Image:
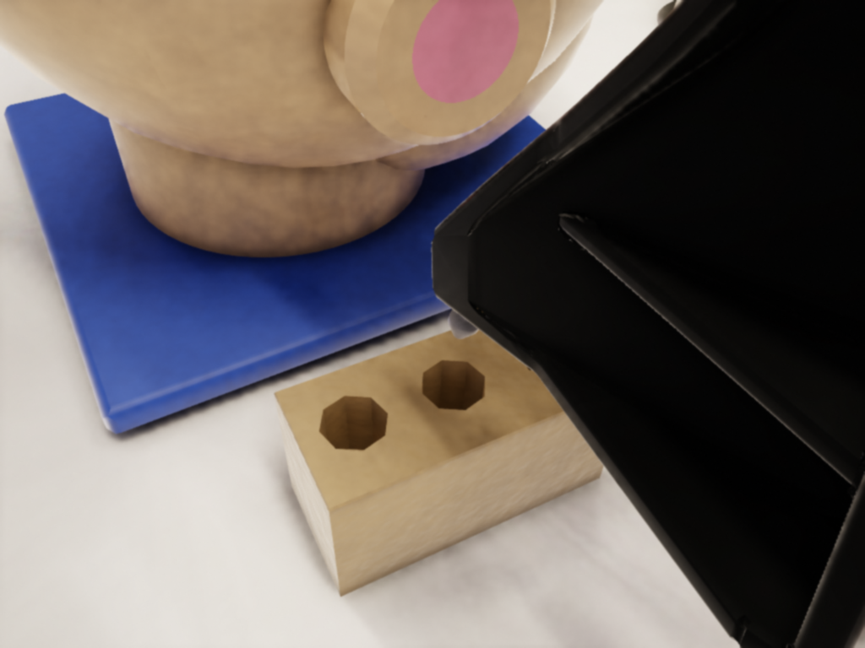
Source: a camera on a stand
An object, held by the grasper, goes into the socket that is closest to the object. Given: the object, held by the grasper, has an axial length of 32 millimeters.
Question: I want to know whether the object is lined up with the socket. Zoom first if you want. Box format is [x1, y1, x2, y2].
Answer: [330, 270, 540, 480]
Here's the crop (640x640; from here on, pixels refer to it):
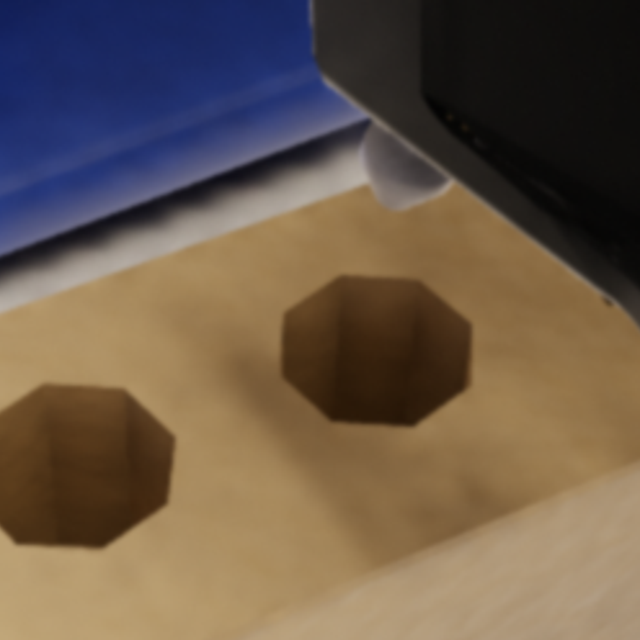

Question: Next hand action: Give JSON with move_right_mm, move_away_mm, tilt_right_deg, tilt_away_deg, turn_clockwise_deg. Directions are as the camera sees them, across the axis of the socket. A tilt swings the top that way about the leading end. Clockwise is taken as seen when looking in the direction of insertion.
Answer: {"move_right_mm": -0.3, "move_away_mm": 3.7, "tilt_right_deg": -12, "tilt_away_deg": 3, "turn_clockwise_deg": 0}

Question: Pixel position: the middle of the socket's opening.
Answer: (376, 348)

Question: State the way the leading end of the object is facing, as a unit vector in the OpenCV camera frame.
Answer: [-0.24, 0.63, 0.74]

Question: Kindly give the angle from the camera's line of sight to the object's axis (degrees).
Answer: 42

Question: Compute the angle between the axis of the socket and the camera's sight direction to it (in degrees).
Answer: 40

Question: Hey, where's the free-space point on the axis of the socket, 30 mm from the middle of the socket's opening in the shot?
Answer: (399, 27)

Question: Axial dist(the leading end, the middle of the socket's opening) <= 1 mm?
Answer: no

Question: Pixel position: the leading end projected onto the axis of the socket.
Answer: (390, 154)

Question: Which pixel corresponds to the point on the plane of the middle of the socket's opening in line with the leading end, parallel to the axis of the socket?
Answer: (377, 390)
